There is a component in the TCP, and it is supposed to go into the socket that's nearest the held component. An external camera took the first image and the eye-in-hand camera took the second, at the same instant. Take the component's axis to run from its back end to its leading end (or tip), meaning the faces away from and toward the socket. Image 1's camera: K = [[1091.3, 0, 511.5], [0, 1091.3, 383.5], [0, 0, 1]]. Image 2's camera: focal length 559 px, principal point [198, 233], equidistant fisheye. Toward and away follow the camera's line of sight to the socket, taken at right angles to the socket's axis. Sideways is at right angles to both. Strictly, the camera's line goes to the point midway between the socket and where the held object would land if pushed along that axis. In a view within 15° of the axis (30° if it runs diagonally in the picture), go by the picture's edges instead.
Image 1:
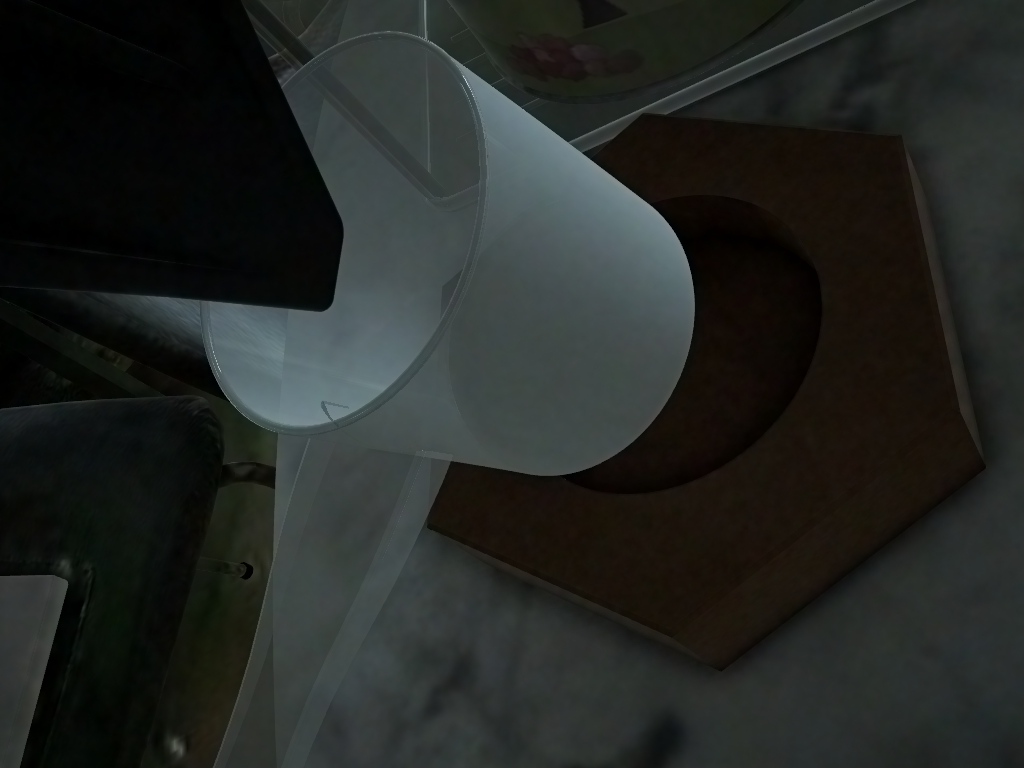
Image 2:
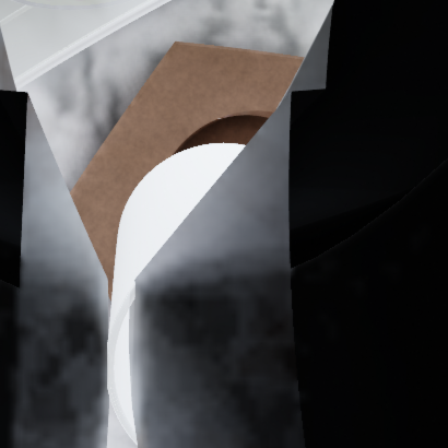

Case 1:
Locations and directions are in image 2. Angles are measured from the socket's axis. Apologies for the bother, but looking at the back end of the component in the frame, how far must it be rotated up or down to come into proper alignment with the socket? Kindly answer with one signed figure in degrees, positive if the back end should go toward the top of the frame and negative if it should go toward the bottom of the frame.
+15°
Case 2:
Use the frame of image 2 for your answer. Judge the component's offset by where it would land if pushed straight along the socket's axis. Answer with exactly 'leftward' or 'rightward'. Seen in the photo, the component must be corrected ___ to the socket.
rightward
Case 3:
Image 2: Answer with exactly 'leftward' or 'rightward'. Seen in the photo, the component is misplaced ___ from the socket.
leftward
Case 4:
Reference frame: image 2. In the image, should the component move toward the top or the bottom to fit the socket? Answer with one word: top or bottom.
top
